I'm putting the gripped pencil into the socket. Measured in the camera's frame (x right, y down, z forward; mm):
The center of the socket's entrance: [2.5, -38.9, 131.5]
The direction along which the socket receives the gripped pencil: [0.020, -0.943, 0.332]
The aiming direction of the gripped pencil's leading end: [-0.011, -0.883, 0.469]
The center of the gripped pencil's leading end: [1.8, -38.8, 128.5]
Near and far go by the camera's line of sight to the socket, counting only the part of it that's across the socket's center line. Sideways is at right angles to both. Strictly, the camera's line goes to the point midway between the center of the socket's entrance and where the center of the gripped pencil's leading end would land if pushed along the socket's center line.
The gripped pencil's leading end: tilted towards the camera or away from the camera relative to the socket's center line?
away
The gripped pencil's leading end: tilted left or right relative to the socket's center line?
left
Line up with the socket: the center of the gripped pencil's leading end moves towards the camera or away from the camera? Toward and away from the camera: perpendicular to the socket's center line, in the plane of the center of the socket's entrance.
away
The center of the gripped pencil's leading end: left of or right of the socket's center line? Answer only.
left
